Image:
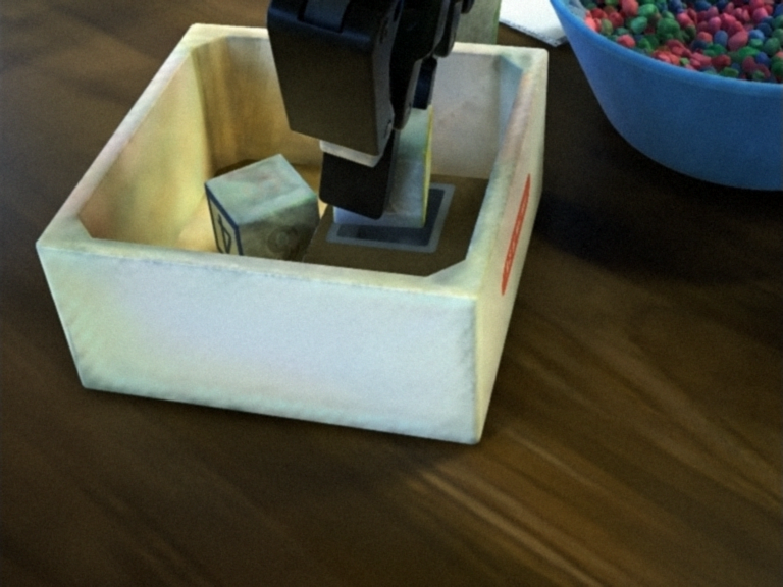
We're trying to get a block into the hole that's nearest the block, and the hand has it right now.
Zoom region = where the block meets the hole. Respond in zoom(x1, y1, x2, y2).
zoom(270, 100, 480, 310)
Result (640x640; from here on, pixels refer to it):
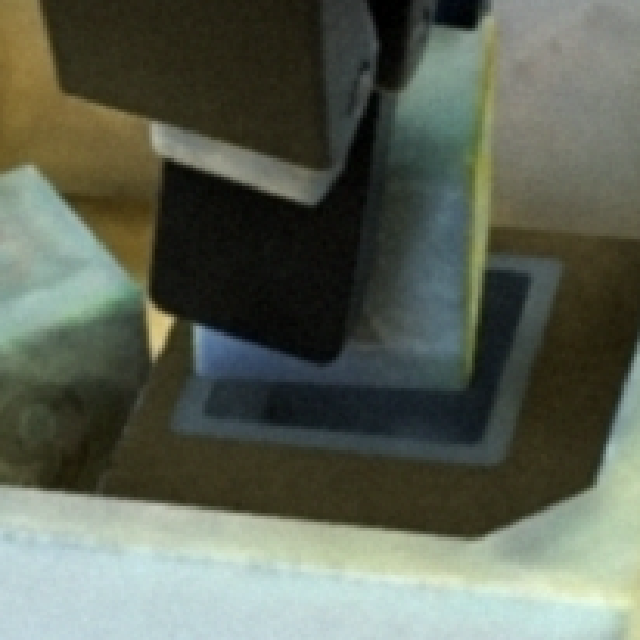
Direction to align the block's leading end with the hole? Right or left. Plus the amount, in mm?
Right, 2.5 mm
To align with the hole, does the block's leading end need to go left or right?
Right
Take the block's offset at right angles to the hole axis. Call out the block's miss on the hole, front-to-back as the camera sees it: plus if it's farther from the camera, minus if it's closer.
+4.4 mm
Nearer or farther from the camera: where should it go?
nearer
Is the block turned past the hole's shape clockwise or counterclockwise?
counterclockwise
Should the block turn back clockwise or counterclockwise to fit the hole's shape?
clockwise
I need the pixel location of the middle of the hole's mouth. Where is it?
[370, 343]
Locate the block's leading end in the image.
[344, 304]
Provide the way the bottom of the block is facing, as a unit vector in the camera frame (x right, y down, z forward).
[0.01, 0.74, 0.67]
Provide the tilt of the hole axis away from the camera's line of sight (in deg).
52°
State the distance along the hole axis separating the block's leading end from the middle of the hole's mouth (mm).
2.3 mm
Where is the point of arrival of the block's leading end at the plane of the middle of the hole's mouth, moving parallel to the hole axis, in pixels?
[346, 320]
